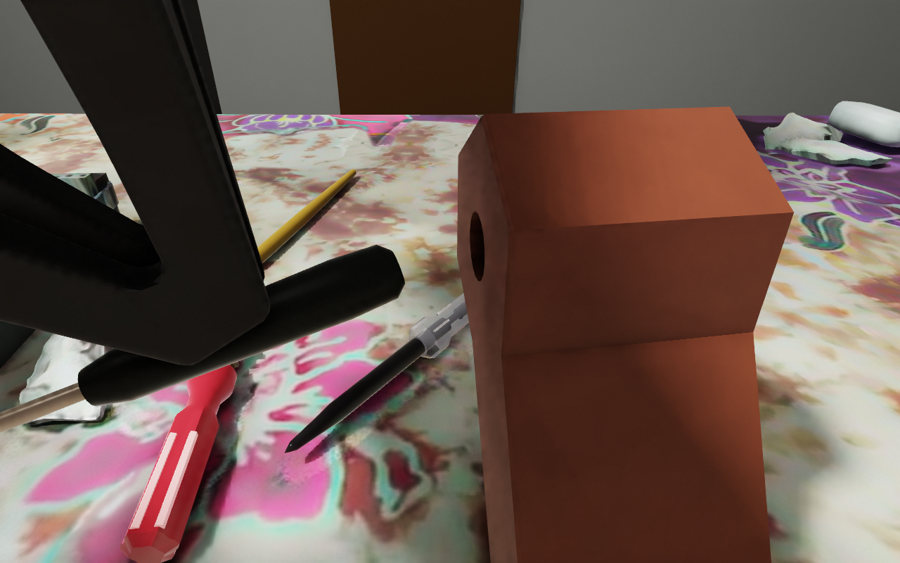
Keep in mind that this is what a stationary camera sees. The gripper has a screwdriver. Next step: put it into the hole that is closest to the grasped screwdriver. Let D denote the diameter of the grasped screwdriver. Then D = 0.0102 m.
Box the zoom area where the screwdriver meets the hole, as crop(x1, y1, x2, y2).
crop(210, 60, 560, 410)
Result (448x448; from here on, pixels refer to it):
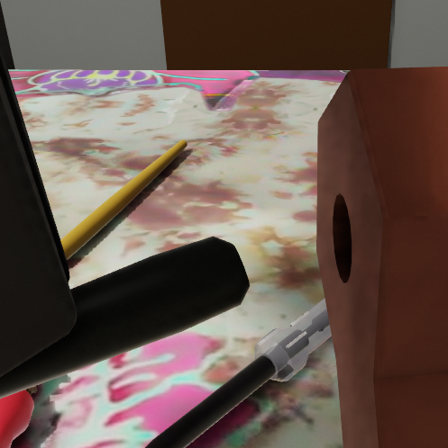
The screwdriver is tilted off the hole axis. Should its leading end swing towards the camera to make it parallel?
yes
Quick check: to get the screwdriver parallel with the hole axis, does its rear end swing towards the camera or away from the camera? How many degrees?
away, 4 deg
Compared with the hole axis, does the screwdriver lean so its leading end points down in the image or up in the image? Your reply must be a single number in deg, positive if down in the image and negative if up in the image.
-17
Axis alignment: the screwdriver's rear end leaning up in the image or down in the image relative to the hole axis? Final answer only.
down
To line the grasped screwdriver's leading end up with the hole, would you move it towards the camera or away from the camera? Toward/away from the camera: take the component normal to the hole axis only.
away
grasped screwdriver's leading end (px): (240, 265)
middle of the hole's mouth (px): (341, 238)
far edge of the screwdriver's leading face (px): (237, 265)
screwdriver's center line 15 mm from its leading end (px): (129, 308)
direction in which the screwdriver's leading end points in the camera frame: [0.91, -0.37, 0.19]
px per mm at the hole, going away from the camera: 1.4
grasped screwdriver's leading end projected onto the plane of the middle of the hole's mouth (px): (356, 256)
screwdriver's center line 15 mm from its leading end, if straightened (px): (121, 273)
